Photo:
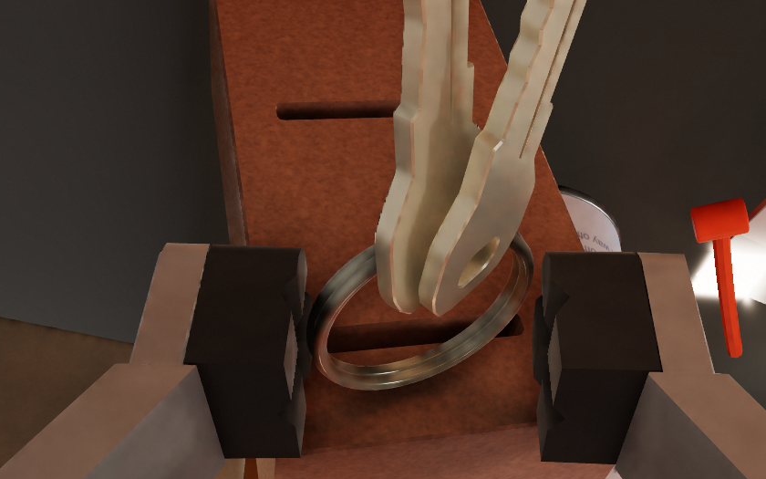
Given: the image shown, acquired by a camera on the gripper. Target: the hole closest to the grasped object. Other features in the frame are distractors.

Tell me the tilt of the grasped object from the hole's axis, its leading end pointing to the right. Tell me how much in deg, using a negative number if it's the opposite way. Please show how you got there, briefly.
Leading end at [416, 372]
50 mm back along its center line: [449, 24]
If it were straight, that would be at [511, 31]
The difference has a component of 62.1 px to the left
At about 12.63 px/mm, that's 62.1 / 12.63 = 4.9 mm
Its rear end leans asin(4.9 / 50) = 6° that way, so its leading end points to the right
Answer: 6
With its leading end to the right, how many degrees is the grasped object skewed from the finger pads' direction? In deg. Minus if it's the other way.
-3
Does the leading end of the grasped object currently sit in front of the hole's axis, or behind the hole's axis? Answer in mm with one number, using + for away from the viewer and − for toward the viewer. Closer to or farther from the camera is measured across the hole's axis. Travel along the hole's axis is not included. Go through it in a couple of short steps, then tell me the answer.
Leading end at [416, 372], hole at [423, 331]
Gap along the axis ≈ 2.0 mm
Pushed straight in, it lands at [414, 381]
Its miss has a component of 50.2 px toward the viewer
Scale that way ≈ 6.48 px/mm
Offset = 50.2 / 6.48 = 7.7 mm
Answer: -7.7
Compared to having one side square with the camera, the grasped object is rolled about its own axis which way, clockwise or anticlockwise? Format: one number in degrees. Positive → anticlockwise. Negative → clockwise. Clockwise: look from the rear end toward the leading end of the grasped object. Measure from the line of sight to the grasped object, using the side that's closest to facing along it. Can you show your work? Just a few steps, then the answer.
Across its leading end, its midline runs from [370, 388] to [461, 356]
Square to the camera, that would run from [366, 367] to [466, 377]
So it's rolled about 29° anticlockwise
Answer: 29
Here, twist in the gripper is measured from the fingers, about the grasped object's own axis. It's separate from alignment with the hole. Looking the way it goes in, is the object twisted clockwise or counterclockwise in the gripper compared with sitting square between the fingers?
It's twisted counterclockwise in the gripper.
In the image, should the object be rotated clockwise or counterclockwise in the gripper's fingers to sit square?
clockwise
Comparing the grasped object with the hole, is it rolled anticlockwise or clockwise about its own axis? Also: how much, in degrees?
12 degrees anticlockwise
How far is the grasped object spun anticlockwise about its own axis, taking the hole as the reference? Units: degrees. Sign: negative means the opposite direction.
12
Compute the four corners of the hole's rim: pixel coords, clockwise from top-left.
[315, 328], [517, 310], [526, 334], [320, 354]
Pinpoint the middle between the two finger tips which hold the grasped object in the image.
[423, 276]
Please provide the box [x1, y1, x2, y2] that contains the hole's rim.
[315, 310, 526, 354]
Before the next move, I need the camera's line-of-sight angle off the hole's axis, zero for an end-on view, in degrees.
37
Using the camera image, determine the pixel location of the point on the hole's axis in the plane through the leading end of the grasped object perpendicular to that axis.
[425, 322]
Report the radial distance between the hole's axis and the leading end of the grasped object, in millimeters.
7.8
